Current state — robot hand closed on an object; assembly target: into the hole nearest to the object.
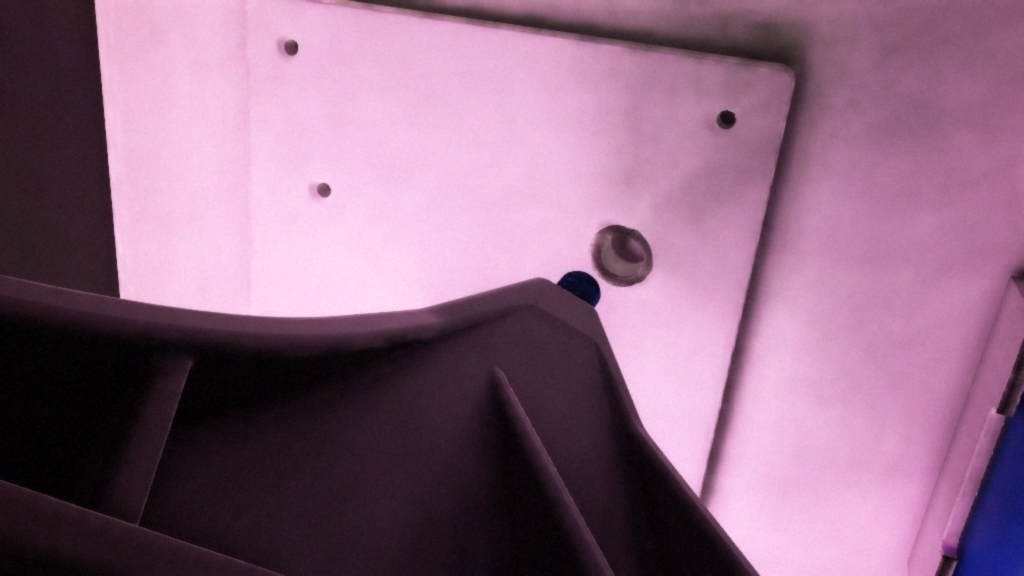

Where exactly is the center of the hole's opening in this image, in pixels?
x=622, y=256
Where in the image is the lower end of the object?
x=579, y=290
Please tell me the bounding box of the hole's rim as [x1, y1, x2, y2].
[600, 236, 643, 277]
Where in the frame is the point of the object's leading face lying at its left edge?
x=558, y=287
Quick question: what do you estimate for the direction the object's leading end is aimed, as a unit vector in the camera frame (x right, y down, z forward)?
[0.35, -0.35, 0.87]
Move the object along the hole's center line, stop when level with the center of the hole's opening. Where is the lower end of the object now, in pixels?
x=605, y=258
